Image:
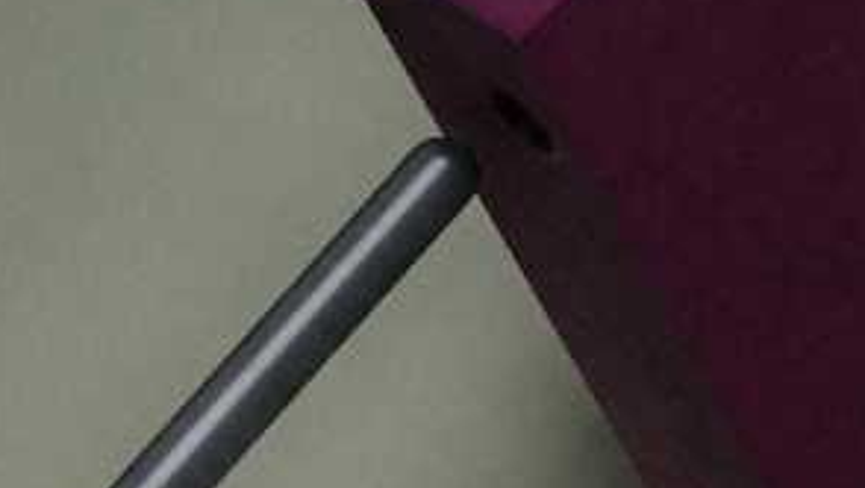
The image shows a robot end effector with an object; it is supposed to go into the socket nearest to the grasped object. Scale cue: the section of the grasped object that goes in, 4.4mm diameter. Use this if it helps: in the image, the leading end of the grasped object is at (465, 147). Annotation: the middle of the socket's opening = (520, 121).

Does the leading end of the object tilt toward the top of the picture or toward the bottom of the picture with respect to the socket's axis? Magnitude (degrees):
Up, 3 degrees
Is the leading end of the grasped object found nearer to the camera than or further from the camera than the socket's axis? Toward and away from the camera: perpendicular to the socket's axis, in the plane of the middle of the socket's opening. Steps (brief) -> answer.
Leading end at (465, 147), socket at (520, 121)
Gap along the axis ≈ 1.5 mm
Pushed straight in, it lands at (484, 129)
Its miss has a component of 31.4 px further from the camera
Scale that way ≈ 4.37 px/mm
Offset = 31.4 / 4.37 = 7.2 mm
Answer: Further
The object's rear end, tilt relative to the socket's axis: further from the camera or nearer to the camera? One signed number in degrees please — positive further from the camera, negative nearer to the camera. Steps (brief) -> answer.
Leading end at (465, 147)
20 mm back along its center line: (237, 403)
If it were straight, that would be at (218, 391)
The difference has a component of 3.5 px nearer to the camera
At about 3.5 px/mm, that's 3.5 / 3.5 = 1.0 mm
Its rear end leans asin(1.0 / 20) = 3° that way, so its leading end points further from the camera
Answer: -3
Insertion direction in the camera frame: [0.66, -0.68, 0.32]
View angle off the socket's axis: 76 degrees
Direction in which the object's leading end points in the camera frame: [0.60, -0.72, 0.36]
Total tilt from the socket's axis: 4 degrees
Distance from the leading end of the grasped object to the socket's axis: 7.3 mm
